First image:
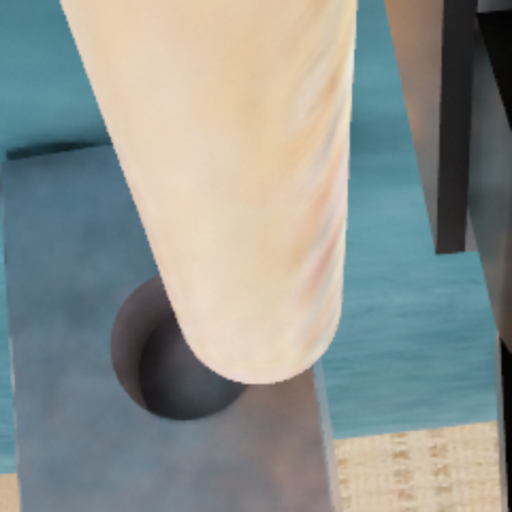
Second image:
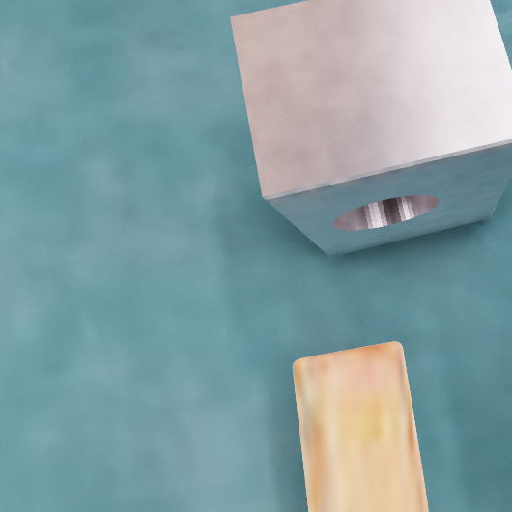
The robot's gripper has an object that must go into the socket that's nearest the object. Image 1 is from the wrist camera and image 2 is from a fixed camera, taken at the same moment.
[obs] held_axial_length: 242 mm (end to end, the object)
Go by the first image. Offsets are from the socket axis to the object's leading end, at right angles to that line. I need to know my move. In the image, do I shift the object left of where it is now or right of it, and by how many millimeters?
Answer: Left of it, 17 mm

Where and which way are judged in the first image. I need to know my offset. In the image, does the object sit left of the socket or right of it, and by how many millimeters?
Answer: Right of it, 17 mm

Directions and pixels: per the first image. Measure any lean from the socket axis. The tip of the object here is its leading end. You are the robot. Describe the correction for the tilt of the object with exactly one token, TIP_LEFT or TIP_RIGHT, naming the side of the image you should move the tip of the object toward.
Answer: TIP_RIGHT

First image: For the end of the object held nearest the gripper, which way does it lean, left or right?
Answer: right

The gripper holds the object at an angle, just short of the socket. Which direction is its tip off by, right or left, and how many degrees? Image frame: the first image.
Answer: Left, 4 degrees

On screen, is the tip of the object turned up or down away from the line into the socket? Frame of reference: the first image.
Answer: down

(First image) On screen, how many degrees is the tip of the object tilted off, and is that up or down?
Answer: 2°, down
